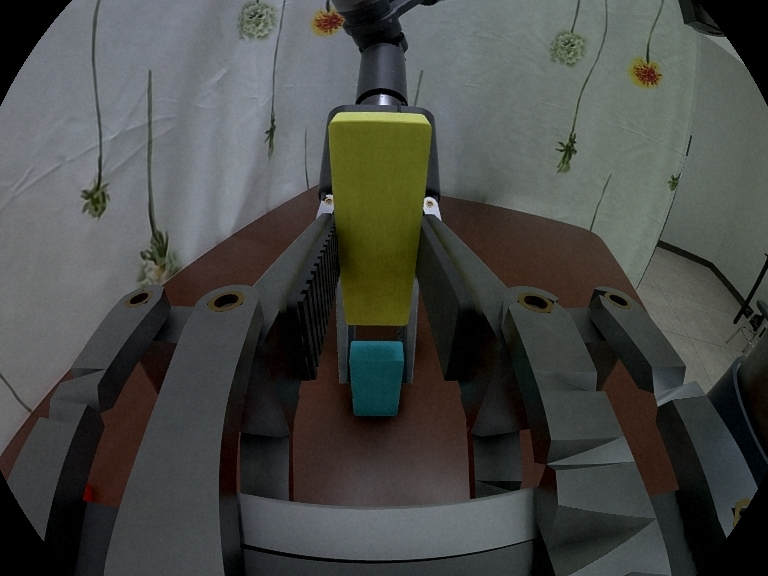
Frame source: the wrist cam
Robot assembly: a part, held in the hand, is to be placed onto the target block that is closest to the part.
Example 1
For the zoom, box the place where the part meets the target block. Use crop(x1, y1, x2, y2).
crop(180, 30, 600, 450)
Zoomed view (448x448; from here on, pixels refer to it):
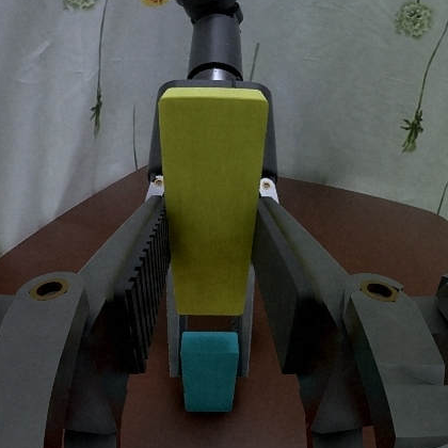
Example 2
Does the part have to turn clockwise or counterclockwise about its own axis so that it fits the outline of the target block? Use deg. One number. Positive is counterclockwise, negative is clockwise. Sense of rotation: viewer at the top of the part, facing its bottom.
0.7
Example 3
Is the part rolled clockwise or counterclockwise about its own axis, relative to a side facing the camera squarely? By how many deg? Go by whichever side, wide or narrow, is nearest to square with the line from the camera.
0.0 degrees
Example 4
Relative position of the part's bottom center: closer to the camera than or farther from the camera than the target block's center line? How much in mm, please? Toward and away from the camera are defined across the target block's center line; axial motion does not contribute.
closer, 0.7 mm
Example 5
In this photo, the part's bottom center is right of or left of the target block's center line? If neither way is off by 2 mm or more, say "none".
none
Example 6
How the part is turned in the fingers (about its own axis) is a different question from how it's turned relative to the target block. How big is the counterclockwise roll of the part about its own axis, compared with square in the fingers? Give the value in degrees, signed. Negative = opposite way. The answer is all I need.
-0.8
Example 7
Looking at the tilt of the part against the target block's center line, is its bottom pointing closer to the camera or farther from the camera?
farther
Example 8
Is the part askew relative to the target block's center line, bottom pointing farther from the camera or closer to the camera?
farther
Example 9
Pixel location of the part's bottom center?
(209, 303)
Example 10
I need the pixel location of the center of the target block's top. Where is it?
(209, 341)
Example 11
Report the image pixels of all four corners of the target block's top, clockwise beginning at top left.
(182, 330), (236, 331), (238, 352), (180, 352)
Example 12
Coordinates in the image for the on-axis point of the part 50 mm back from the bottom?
(211, 207)
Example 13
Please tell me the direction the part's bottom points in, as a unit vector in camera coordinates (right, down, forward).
[-0.03, 0.70, 0.71]
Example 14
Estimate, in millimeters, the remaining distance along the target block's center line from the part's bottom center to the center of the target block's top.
25.7 mm
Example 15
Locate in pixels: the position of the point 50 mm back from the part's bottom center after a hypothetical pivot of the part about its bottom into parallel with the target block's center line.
(212, 196)
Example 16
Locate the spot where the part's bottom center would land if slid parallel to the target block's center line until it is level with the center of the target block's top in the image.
(209, 342)
